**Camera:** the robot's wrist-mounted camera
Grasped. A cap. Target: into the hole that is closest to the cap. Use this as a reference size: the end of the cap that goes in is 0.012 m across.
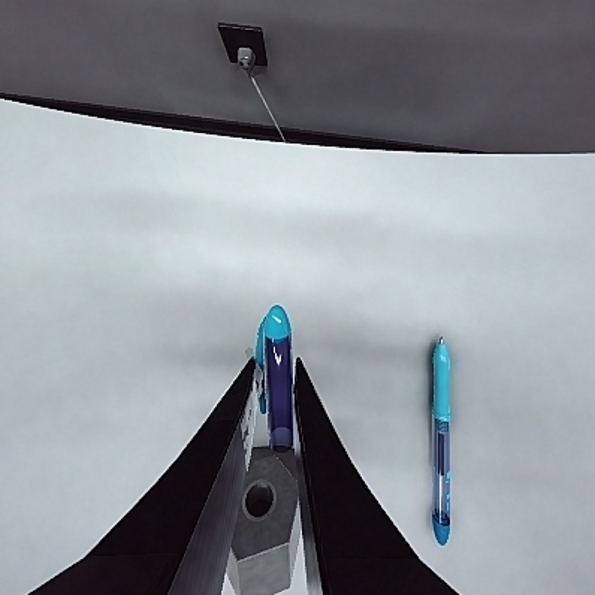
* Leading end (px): (281, 438)
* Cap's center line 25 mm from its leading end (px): (280, 395)
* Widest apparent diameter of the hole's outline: 35 px
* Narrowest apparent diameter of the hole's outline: 27 px
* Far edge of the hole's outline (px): (259, 483)
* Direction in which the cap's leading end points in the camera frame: [0.01, 0.96, 0.28]
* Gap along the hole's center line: 30.9 mm
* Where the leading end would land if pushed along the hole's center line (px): (283, 491)
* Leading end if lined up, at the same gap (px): (256, 445)
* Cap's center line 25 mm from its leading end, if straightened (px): (280, 391)
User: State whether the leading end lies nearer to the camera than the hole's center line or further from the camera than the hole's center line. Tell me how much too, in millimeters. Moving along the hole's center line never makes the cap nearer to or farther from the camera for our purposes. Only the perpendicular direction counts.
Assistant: 1.1 mm further
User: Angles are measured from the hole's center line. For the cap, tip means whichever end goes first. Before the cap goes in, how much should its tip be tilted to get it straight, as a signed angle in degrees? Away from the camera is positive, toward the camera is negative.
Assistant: -4°
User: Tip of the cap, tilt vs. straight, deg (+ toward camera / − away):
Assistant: -4°
